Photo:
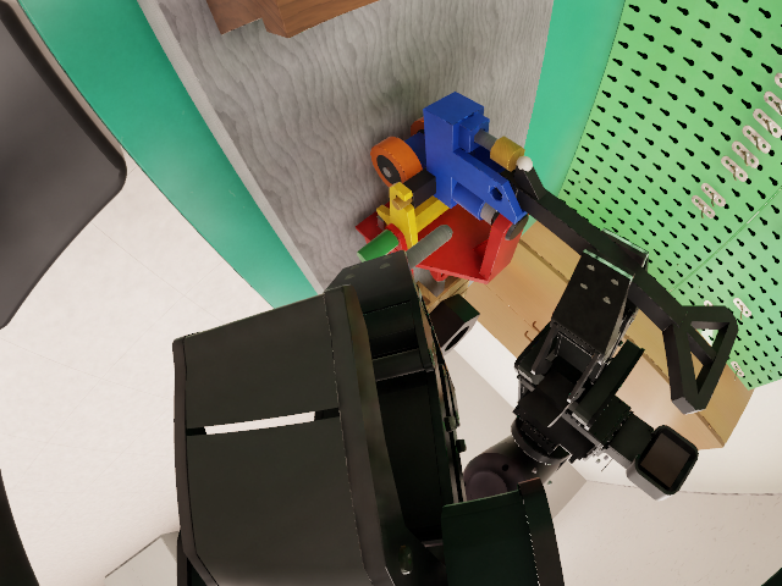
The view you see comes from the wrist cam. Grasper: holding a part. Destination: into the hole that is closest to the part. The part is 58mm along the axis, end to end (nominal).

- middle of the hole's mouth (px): [495, 193]
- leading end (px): [448, 229]
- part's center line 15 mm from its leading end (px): [425, 246]
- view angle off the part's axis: 60°
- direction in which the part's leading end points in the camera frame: [0.75, -0.60, 0.28]
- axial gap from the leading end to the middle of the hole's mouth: 37 mm
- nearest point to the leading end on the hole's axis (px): [446, 232]
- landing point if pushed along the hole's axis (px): [498, 191]

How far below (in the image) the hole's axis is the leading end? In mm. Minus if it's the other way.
0

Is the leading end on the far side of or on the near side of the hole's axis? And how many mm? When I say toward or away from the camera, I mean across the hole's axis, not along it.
near side, 4 mm

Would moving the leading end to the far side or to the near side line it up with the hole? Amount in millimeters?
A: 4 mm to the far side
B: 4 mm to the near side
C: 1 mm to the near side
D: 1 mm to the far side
A

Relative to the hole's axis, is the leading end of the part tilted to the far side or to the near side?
far side
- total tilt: 5°
